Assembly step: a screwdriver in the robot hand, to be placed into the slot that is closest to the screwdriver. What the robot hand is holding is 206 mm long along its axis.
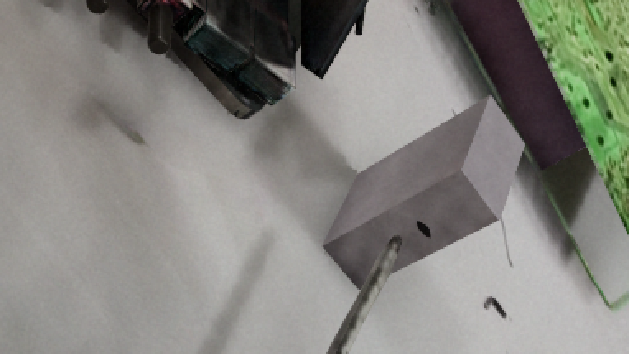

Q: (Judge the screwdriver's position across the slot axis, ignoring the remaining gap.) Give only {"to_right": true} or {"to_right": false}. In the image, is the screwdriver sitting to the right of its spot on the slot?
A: {"to_right": false}
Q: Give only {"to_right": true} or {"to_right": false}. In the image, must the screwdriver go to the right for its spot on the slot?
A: {"to_right": true}
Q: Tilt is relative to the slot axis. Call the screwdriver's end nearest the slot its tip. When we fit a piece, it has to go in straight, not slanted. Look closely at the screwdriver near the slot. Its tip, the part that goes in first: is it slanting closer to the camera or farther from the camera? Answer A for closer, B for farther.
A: A
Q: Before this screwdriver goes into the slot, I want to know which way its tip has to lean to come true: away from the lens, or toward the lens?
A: Away from the lens
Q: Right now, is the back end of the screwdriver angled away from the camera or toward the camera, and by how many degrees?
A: Away from the camera, 2 degrees
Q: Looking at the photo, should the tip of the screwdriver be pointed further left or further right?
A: It should be pointed further left.
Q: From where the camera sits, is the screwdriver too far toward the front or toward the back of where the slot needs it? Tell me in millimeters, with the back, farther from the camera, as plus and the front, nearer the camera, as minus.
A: -2.6 mm
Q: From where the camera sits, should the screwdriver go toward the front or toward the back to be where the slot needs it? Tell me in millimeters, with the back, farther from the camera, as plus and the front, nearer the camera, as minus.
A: +2.6 mm
